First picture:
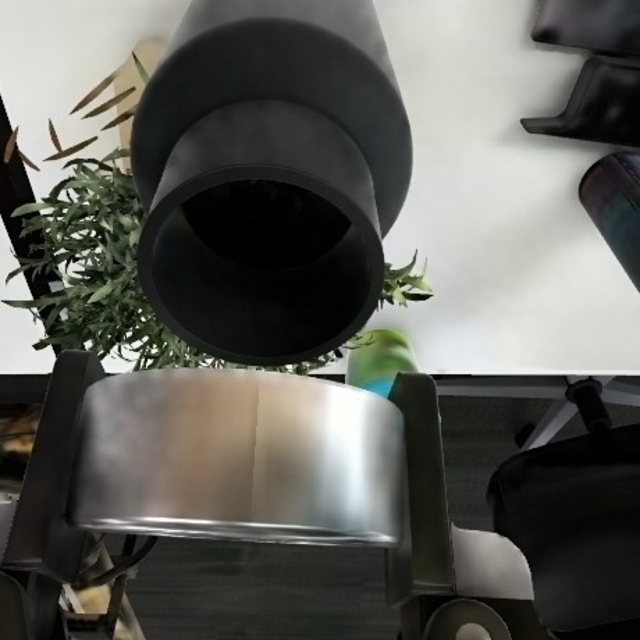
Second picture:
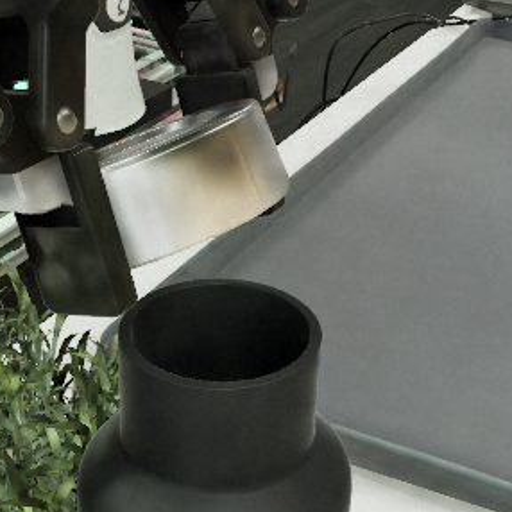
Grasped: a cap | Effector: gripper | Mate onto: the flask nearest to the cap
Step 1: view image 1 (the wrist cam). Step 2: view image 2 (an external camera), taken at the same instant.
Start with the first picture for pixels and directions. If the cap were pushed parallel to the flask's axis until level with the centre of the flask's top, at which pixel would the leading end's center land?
[253, 328]
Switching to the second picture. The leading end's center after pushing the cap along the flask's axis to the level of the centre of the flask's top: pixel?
[179, 310]
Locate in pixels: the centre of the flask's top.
[221, 328]
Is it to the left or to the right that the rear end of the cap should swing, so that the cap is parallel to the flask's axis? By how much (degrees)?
right, 24°
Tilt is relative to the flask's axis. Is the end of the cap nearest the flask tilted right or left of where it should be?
right
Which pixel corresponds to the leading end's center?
[180, 229]
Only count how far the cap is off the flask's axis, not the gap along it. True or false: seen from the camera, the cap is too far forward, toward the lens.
False
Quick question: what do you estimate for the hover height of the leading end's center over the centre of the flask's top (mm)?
22.9 mm
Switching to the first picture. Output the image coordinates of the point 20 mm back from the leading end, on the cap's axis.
[236, 522]
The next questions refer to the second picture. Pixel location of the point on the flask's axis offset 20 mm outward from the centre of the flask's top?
[223, 257]
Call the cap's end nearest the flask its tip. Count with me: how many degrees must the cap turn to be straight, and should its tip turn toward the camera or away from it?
17 degrees, away from the camera.
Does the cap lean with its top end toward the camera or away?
away
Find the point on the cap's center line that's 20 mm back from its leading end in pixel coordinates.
[146, 151]
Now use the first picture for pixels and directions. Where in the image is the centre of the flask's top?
[260, 279]
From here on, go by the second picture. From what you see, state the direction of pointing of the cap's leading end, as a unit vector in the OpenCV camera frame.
[0.34, 0.90, 0.27]
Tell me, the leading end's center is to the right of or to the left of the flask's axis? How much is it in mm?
left, 10.2 mm
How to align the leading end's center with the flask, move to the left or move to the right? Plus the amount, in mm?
right, 10.2 mm
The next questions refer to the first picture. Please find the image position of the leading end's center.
[245, 410]
